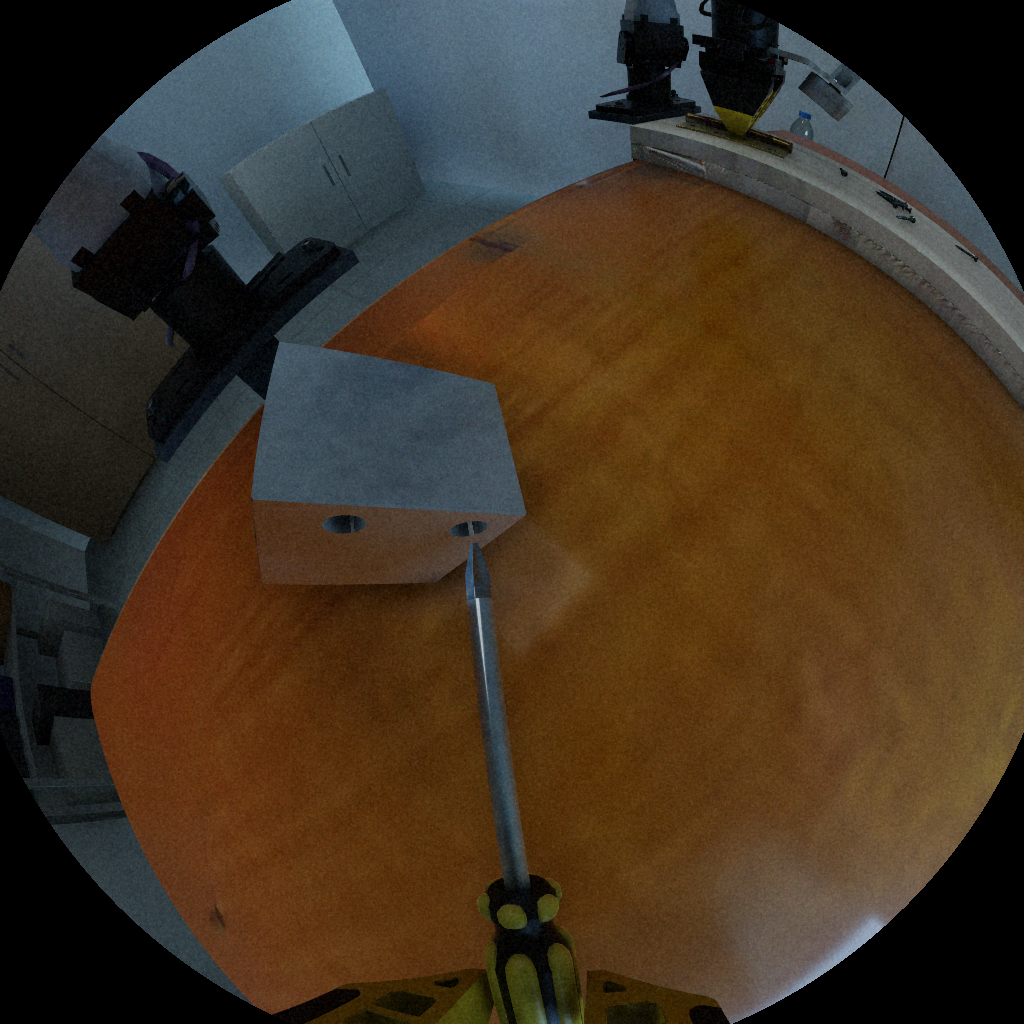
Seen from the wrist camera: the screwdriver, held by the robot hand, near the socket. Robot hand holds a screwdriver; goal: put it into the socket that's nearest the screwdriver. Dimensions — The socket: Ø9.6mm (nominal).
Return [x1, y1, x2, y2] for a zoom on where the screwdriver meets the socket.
[380, 480, 590, 690]
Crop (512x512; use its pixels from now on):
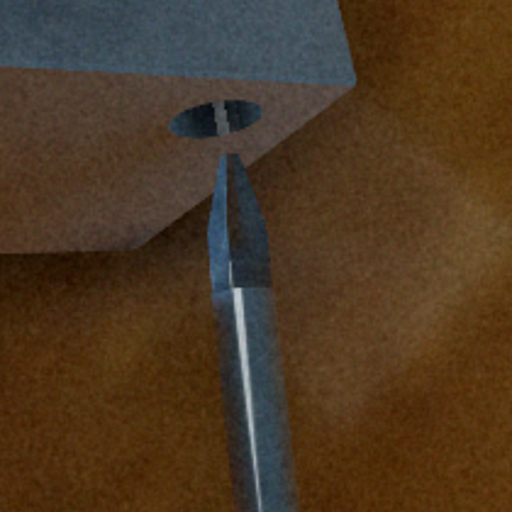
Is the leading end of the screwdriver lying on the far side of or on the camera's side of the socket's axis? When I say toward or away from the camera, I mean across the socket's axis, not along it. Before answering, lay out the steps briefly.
Leading end at (229, 155), socket at (215, 120)
Gap along the axis ≈ 5.7 mm
Pushed straight in, it lands at (219, 99)
Its miss has a component of 19.8 px towards the camera
Scale that way ≈ 3.77 px/mm
Offset = 19.8 / 3.77 = 5.3 mm
=> camera's side
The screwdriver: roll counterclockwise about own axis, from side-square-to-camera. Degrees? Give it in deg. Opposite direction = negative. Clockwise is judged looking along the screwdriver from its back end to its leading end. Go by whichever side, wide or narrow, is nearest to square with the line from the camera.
-29
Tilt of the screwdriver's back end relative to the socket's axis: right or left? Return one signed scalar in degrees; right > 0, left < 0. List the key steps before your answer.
Leading end at (229, 155)
20 mm back along its center line: (251, 371)
If it were straight, that would be at (271, 368)
The difference has a component of 20.0 px left
At about 11.51 px/mm, that's 20.0 / 11.51 = 1.7 mm
Its back end leans asin(1.7 / 20) = 5° that way, so its leading end points right
=> -5
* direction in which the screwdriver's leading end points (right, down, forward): [-0.12, -0.92, 0.38]
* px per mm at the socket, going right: 10.0
